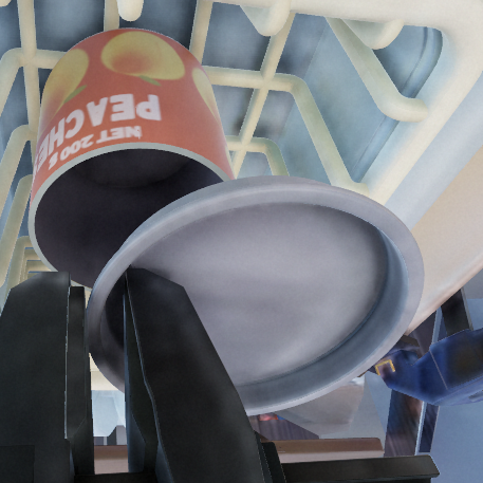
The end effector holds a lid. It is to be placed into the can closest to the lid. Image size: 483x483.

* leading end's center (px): (241, 302)
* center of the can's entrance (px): (137, 234)
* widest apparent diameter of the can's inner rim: 204 px
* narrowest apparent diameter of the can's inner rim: 145 px
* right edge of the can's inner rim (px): (238, 218)
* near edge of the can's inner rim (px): (116, 149)
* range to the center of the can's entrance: 14.3 cm
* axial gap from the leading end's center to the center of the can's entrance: 42.2 mm
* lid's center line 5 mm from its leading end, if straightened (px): (245, 322)
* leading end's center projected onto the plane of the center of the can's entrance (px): (213, 168)
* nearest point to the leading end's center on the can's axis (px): (146, 358)
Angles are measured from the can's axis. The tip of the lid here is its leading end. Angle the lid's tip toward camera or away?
toward
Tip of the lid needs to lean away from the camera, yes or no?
No
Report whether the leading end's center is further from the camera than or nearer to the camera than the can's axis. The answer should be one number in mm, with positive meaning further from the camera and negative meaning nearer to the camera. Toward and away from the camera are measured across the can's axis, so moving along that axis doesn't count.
-19.5
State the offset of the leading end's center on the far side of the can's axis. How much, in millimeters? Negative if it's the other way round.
-19.5
